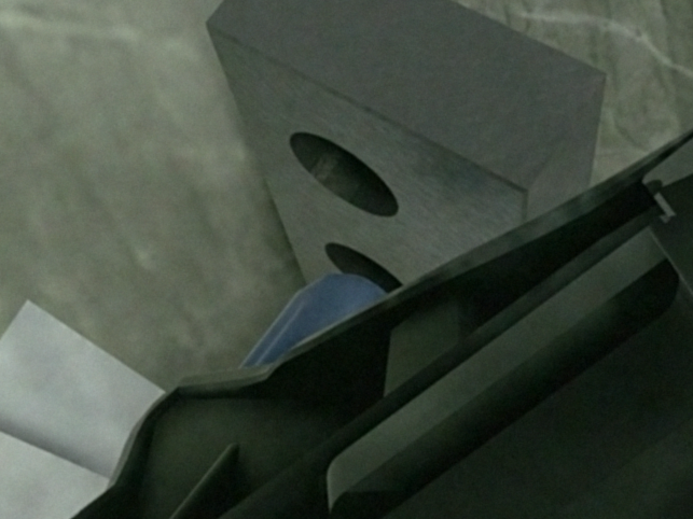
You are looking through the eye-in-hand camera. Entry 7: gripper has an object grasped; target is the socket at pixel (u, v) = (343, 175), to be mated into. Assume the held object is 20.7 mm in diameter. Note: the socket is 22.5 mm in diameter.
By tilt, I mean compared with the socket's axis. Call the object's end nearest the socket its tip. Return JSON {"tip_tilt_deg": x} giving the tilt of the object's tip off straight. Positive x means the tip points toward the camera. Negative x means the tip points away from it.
{"tip_tilt_deg": -2}
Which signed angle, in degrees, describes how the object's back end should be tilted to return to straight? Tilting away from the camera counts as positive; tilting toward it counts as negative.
+2°
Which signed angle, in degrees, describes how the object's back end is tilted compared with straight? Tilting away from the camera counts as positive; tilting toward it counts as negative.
-2°
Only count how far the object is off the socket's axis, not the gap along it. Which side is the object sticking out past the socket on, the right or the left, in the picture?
right
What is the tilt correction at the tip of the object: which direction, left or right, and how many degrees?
Left, 2°
